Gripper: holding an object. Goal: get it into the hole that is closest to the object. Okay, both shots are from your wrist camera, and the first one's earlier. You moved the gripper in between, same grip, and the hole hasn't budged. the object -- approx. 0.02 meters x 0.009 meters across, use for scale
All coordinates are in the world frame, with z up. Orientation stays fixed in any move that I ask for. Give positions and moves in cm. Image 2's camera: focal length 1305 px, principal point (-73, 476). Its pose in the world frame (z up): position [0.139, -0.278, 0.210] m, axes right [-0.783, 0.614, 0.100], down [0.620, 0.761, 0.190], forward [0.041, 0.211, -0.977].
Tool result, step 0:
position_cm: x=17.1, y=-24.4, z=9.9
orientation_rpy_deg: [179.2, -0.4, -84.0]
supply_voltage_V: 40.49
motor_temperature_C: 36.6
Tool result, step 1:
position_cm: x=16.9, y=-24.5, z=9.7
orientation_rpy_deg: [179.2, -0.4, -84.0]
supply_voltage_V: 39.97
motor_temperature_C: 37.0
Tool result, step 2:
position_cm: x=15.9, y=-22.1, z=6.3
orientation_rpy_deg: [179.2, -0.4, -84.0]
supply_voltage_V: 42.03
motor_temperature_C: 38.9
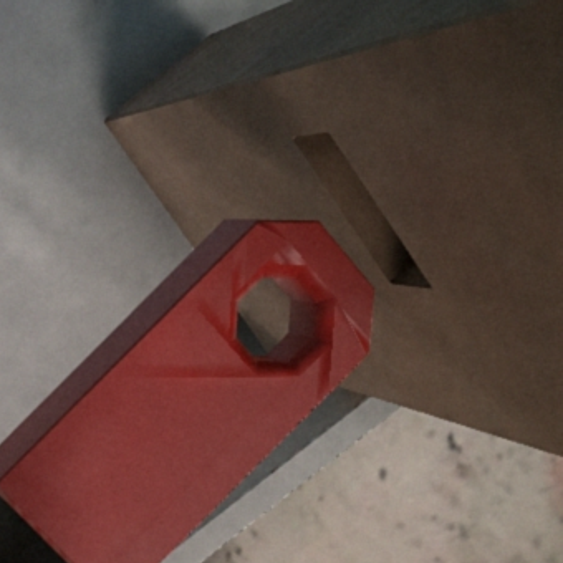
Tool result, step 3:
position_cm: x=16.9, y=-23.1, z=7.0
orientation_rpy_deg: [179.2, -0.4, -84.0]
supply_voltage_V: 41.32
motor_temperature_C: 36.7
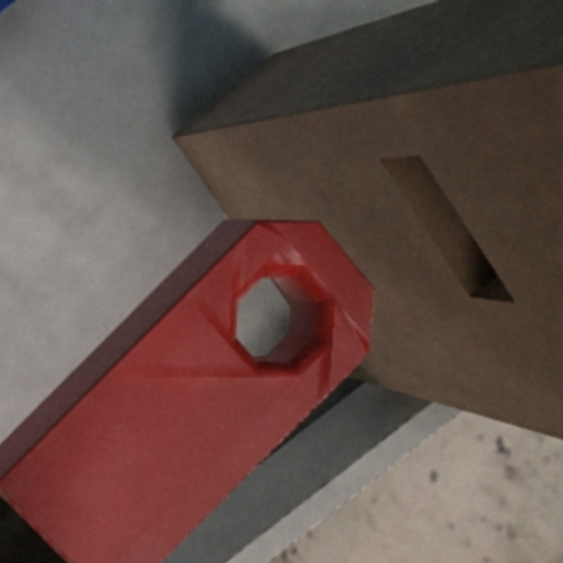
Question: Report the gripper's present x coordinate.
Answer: 16.9 cm
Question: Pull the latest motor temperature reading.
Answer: 36.7 C
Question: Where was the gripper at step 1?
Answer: x=16.9, y=-24.5, z=9.7
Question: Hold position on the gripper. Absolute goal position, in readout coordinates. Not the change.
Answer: x=16.9, y=-23.1, z=7.0
